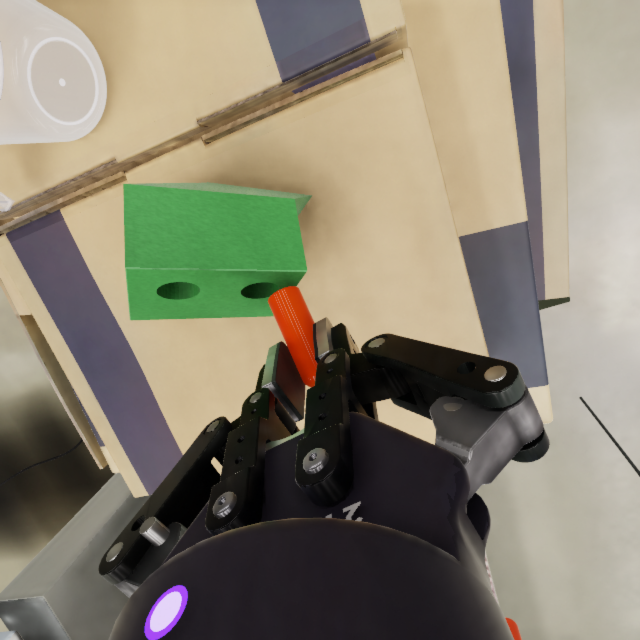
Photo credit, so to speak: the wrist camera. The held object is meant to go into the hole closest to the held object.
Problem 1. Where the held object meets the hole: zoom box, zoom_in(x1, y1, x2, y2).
zoom_in(200, 240, 350, 390)
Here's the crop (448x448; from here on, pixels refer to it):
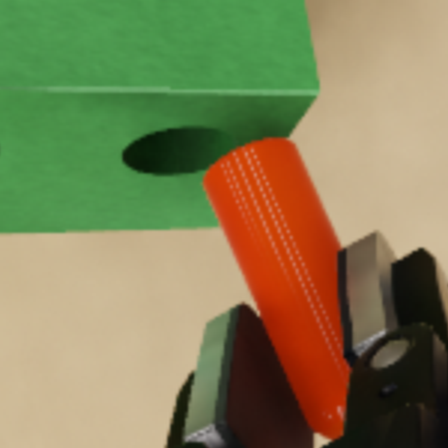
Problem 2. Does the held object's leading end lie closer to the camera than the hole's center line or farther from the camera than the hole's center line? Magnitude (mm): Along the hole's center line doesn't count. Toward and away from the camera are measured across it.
Closer, 5.1 mm
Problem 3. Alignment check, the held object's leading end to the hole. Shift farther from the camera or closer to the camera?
Farther
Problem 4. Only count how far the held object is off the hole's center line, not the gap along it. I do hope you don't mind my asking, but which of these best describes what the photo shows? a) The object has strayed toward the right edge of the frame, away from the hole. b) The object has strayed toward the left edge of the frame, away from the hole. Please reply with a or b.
a
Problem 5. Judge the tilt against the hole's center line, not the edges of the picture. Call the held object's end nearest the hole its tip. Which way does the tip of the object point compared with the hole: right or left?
Left
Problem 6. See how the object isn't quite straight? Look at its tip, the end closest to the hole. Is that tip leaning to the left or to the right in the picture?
Left
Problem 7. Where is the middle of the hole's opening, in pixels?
[180, 152]
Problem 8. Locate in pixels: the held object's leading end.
[249, 164]
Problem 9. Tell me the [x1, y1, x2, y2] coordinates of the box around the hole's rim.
[122, 126, 237, 175]
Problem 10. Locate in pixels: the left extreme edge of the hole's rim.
[121, 159]
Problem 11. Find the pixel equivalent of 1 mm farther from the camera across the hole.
2.4
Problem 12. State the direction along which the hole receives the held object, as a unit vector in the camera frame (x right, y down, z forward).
[-0.17, -0.93, 0.32]
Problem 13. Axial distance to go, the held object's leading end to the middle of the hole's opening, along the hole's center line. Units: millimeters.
6.1 mm
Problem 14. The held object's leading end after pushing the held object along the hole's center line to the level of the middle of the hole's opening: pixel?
[243, 130]
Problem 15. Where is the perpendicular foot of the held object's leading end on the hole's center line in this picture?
[184, 185]
